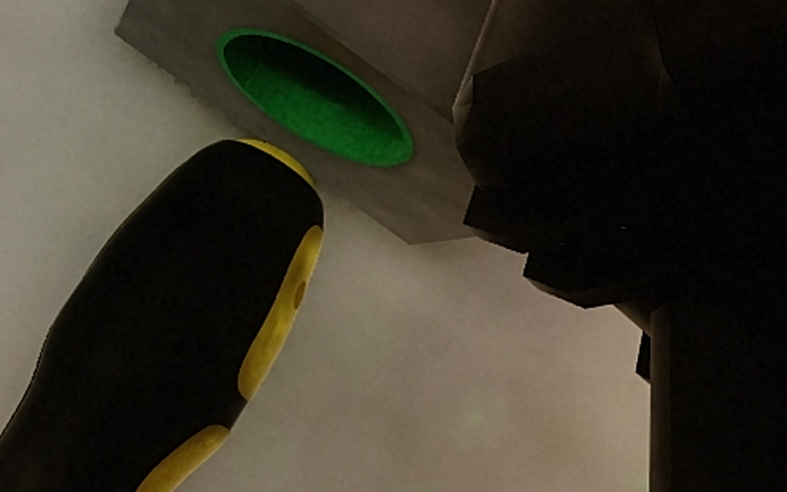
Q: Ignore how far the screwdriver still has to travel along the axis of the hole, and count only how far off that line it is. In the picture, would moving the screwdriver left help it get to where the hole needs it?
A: Yes
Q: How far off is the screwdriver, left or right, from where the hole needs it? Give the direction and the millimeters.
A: 0.9 mm right
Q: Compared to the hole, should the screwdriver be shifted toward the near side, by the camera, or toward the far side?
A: Toward the near side, 2.5 mm.
